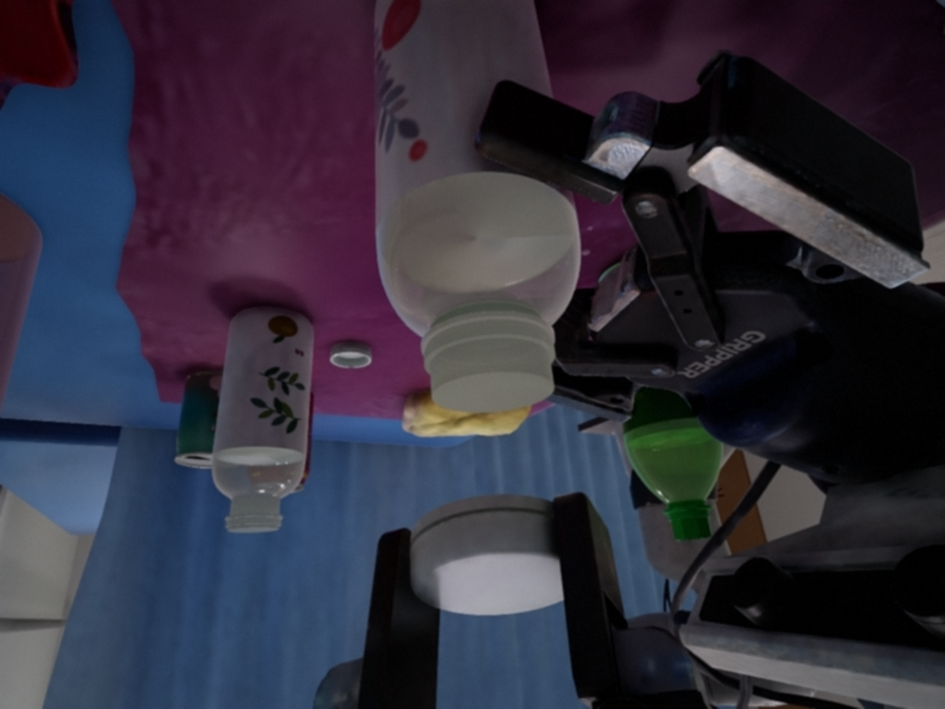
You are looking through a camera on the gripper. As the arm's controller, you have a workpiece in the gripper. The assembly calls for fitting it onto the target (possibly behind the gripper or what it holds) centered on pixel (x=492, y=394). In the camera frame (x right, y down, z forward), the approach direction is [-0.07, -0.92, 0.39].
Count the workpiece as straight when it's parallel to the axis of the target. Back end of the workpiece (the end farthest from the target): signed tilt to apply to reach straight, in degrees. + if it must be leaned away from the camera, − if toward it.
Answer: 20°

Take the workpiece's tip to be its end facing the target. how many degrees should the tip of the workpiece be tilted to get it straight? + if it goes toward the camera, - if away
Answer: +20°

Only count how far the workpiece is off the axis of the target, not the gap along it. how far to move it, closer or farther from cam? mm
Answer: farther, 12 mm

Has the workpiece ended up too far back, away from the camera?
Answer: No
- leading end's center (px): [494, 535]
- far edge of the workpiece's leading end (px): [497, 567]
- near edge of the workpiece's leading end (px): [490, 494]
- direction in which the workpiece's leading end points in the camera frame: [-0.04, -0.73, 0.69]
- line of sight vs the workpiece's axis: 66°

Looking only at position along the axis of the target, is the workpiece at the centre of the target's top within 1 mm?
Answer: no
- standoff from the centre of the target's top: 39 mm
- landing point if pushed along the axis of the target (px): [482, 380]
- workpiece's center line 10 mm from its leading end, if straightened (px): [498, 581]
